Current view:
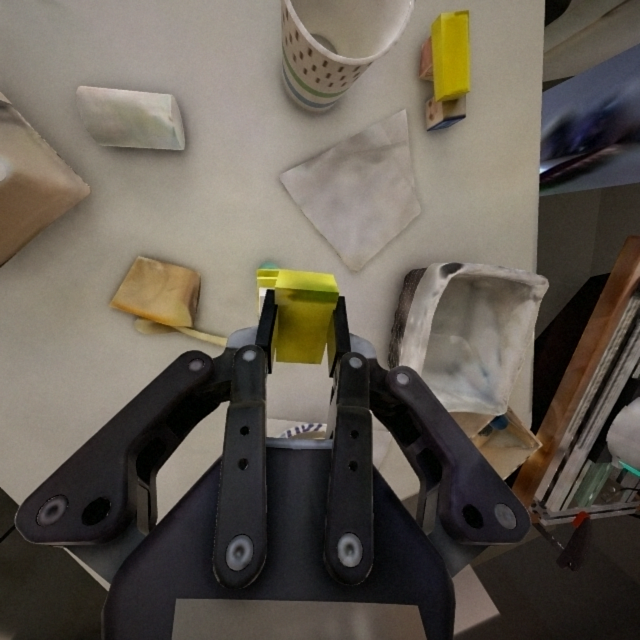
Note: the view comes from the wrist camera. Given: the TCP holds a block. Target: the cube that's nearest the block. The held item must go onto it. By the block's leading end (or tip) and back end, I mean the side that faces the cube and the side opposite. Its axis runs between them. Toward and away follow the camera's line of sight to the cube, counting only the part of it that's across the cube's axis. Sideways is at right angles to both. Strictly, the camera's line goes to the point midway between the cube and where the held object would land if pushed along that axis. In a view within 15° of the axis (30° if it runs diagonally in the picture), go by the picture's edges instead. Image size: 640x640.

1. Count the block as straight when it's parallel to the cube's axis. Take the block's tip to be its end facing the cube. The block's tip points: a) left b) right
b
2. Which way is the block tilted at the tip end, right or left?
Right
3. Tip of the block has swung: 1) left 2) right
2
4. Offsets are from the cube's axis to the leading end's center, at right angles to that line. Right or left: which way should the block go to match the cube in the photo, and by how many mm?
Left, 11 mm
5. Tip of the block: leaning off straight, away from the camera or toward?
Toward
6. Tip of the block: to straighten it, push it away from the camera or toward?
Away
